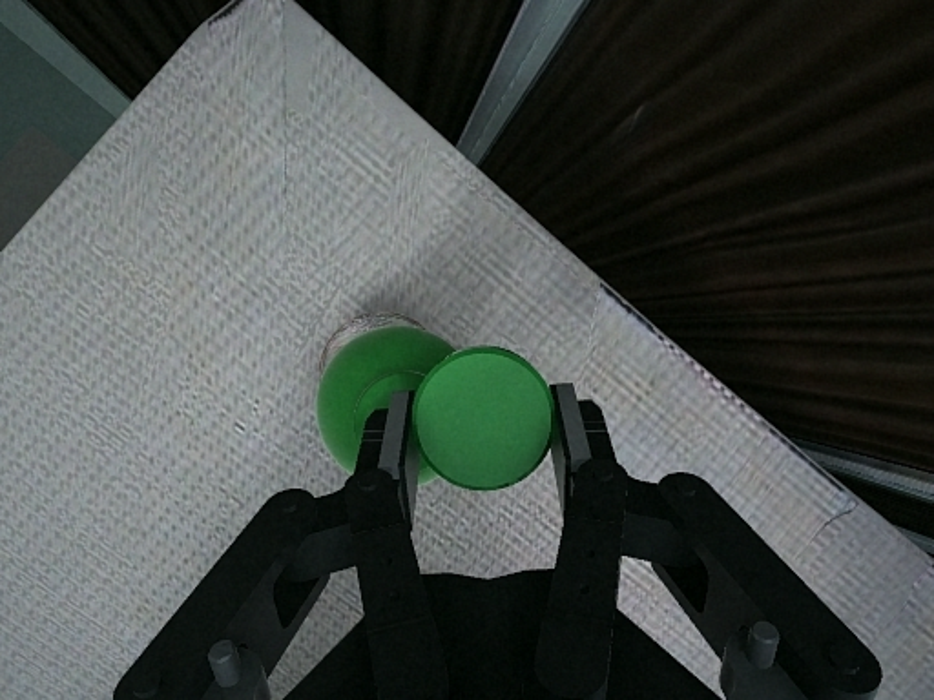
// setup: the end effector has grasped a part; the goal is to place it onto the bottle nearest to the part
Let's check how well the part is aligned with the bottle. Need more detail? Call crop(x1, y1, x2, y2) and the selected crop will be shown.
crop(250, 170, 660, 580)
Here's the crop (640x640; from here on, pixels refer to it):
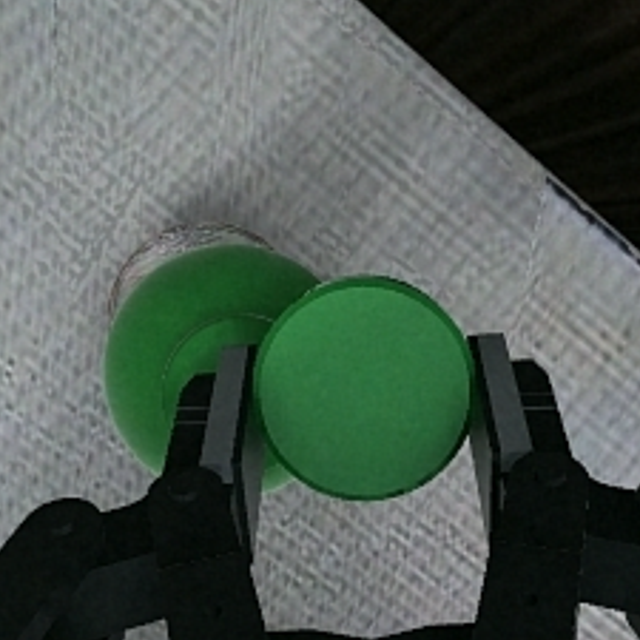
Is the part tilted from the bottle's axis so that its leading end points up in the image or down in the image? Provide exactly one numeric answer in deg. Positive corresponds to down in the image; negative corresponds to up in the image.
-1
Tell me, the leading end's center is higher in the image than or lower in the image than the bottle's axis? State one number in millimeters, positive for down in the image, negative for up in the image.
-7
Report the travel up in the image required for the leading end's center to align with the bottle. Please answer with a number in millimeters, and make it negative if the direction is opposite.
-7
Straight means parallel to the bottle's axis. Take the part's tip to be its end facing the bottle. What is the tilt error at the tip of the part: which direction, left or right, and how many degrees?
Right, 9°
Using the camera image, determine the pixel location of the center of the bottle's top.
(242, 397)
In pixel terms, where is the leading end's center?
(364, 378)
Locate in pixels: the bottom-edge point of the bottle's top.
(242, 475)
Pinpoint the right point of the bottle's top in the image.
(321, 395)
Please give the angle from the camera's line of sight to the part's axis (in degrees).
8°
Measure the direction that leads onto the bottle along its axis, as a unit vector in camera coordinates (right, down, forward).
[-0.14, -0.04, 0.99]
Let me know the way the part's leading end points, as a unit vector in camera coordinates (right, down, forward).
[0.02, -0.05, 1.00]
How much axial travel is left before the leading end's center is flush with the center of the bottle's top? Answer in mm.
Can't tell exactly when looking along the axis: probably 4 to 29 mm. A look from the side would settle it.
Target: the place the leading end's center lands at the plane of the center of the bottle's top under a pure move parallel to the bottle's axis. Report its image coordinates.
(345, 364)
